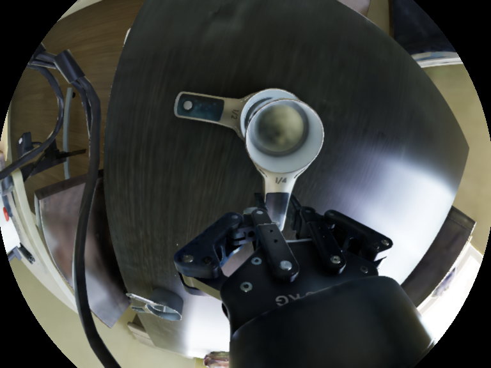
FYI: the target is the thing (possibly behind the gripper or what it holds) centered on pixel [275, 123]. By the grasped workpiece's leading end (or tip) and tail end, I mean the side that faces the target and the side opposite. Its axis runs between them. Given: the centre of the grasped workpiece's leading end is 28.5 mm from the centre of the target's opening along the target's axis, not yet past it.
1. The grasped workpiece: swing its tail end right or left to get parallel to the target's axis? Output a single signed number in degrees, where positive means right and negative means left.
0
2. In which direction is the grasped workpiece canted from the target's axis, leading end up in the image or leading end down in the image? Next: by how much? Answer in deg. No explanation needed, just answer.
Up, 15°
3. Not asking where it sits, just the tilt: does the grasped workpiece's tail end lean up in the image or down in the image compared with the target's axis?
Down
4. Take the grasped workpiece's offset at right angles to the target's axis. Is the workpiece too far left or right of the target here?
left
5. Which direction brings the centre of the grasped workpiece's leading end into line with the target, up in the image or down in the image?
Up
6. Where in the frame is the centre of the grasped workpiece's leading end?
[279, 128]
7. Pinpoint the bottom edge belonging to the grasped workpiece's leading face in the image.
[276, 156]
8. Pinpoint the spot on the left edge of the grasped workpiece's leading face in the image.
[247, 127]
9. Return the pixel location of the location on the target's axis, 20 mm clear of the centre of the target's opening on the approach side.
[279, 123]
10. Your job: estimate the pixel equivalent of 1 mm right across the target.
1.0
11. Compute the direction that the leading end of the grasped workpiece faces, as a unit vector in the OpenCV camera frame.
[-0.01, -0.58, 0.81]
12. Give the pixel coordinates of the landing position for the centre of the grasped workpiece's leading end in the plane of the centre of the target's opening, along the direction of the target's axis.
[273, 127]
